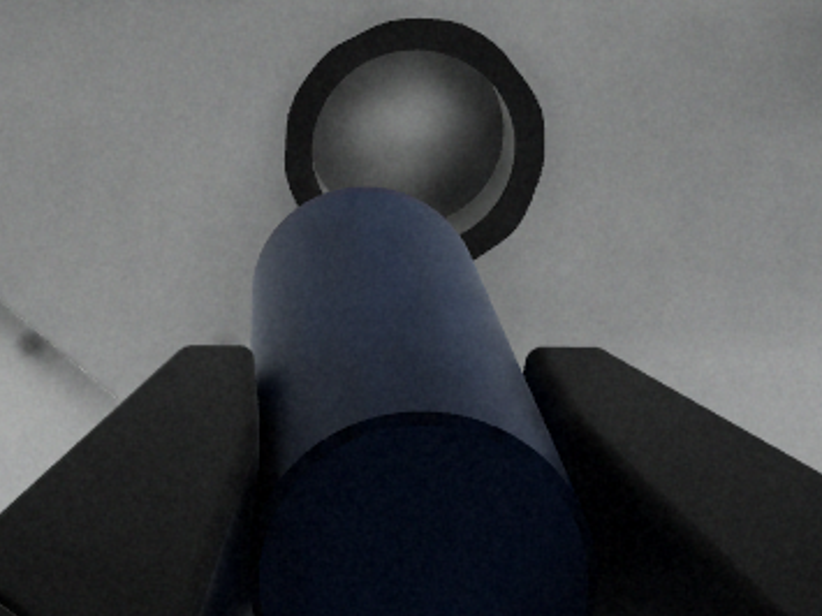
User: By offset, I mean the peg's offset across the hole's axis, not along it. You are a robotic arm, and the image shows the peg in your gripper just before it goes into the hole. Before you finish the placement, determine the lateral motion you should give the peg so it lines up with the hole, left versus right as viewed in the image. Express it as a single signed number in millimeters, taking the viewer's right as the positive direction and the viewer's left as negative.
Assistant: +5.8 mm
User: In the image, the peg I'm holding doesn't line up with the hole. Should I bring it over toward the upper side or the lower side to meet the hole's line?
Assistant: upper
